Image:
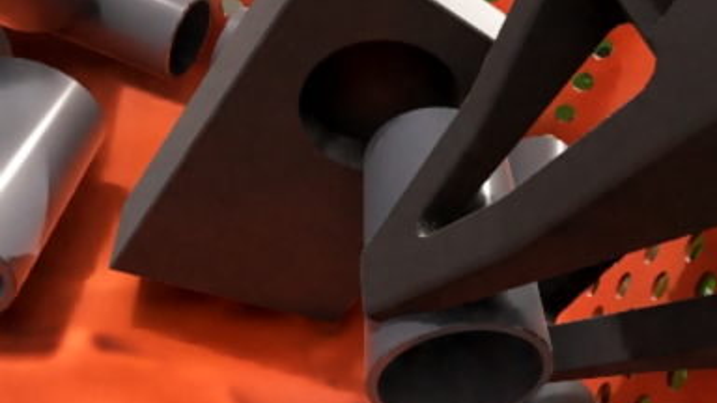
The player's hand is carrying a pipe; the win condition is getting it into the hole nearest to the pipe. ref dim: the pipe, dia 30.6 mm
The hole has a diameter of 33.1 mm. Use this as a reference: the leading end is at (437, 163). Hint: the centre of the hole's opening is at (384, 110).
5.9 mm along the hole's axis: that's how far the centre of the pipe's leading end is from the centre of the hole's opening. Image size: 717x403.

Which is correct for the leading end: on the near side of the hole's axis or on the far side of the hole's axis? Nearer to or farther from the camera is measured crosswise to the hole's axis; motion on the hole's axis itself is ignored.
Far side
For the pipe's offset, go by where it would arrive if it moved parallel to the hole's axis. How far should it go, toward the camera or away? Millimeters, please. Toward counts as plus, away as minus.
+12.0 mm
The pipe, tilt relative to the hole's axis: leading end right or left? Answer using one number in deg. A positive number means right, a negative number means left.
5
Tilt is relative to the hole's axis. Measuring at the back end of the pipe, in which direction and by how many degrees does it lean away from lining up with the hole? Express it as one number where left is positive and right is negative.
+5°
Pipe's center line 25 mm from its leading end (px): (447, 246)
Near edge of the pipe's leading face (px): (425, 107)
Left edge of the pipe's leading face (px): (365, 173)
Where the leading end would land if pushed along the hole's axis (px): (432, 147)
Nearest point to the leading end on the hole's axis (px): (387, 127)
